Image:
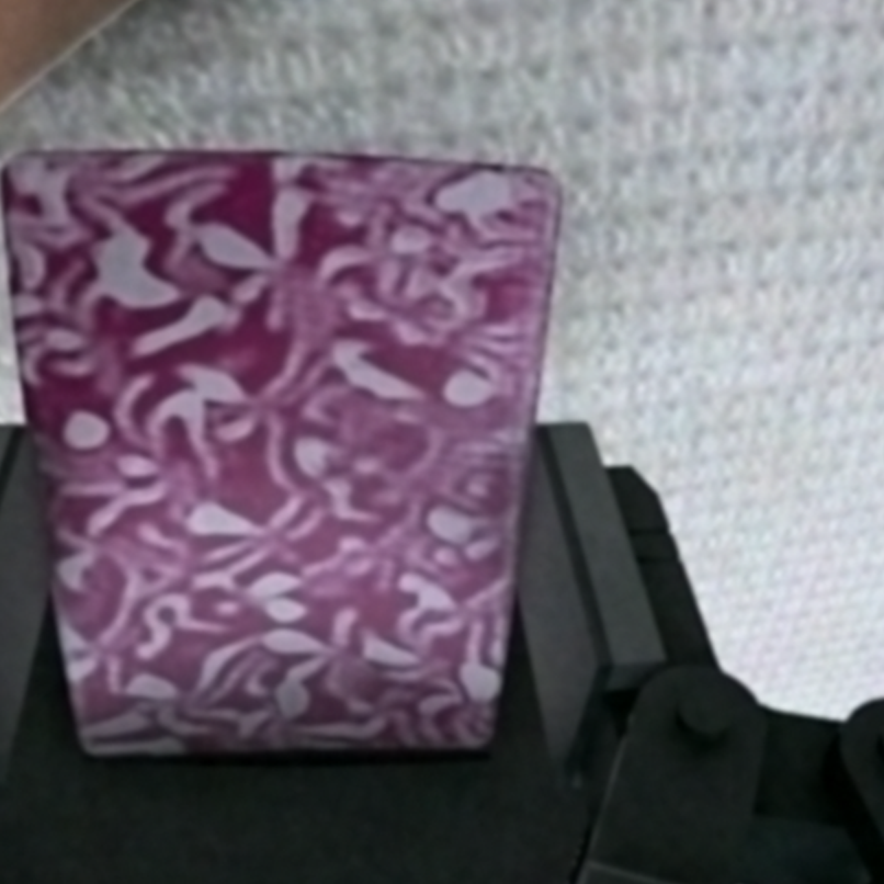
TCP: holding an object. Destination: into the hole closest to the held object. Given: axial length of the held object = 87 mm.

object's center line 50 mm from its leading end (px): (279,461)
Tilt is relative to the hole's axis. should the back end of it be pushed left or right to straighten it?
right
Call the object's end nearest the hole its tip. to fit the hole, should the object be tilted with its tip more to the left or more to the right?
left
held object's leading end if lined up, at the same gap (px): (287,750)
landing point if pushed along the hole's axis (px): (289,759)
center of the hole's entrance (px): (287,755)
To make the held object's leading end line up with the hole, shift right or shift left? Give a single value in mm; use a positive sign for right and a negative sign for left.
-0.4
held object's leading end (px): (289,754)
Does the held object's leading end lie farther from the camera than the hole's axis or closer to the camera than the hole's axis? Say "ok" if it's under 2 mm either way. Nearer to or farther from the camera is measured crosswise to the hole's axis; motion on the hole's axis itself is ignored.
ok
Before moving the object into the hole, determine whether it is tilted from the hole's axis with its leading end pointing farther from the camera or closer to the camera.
closer
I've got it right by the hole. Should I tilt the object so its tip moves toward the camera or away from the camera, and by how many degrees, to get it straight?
Tip away from the camera, 20°
